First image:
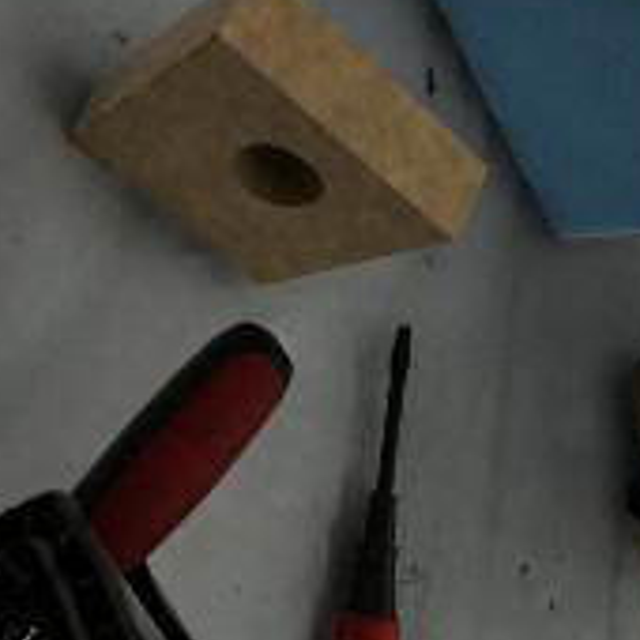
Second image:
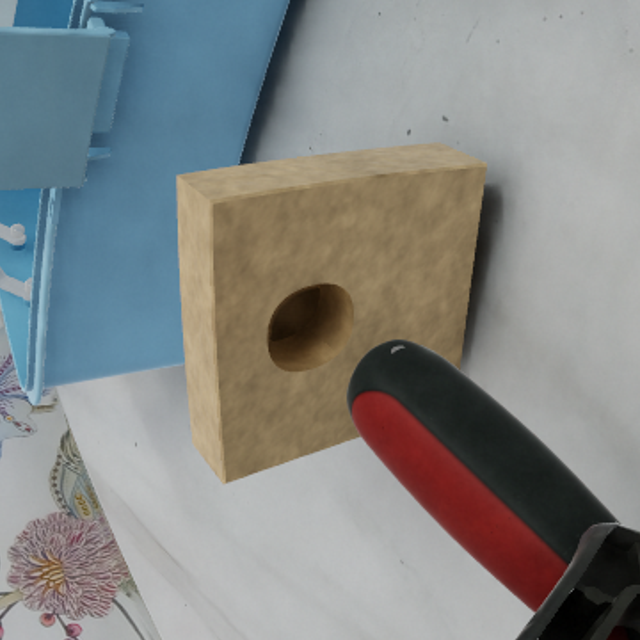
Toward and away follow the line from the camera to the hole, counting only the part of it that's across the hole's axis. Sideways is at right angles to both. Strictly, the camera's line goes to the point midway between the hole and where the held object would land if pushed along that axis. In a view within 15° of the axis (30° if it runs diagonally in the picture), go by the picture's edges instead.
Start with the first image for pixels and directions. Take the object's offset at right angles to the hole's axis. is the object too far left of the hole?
no
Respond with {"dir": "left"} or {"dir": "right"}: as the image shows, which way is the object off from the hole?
{"dir": "right"}
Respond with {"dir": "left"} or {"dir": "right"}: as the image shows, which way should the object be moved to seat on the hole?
{"dir": "left"}
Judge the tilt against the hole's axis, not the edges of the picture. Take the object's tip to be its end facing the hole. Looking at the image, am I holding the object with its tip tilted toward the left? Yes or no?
No
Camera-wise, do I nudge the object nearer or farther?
farther
